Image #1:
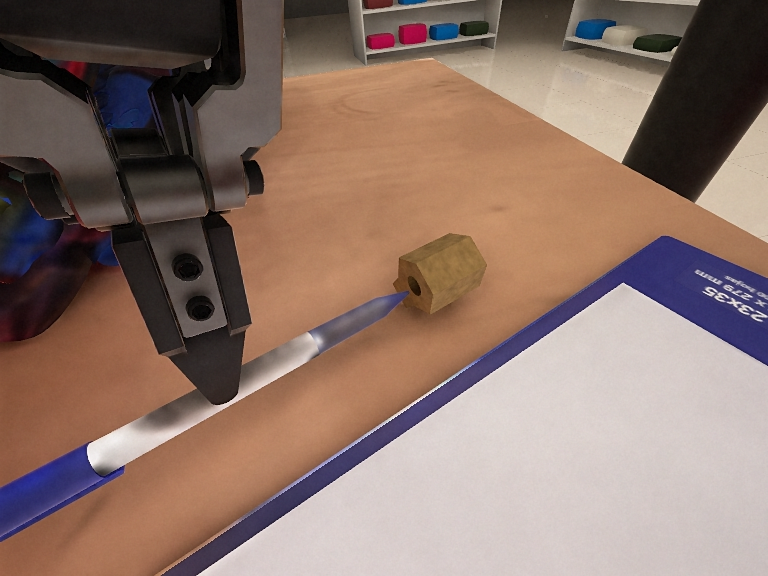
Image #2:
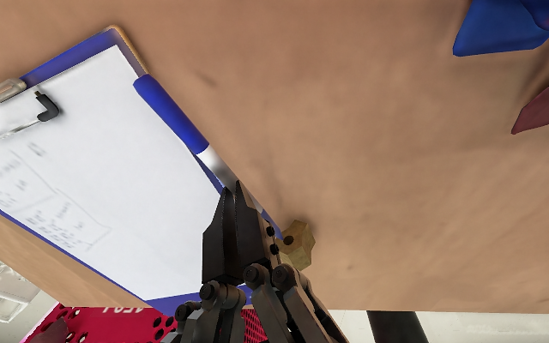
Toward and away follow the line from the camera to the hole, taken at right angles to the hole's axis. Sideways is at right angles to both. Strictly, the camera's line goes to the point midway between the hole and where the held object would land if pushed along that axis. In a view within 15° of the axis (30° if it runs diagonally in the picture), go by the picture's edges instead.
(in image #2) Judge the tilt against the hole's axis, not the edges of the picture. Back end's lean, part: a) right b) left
b
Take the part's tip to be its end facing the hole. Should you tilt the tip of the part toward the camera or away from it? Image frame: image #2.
toward
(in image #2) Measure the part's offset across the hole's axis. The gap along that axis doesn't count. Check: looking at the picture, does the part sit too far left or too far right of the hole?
Too far left
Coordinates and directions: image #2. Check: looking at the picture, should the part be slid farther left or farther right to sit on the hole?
Farther right
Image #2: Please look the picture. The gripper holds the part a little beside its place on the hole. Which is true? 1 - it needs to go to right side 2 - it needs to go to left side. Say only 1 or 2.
1
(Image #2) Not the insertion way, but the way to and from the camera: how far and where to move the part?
0.8 mm farther from the camera
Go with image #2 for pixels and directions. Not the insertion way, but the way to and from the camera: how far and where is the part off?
0.8 mm too close to the camera
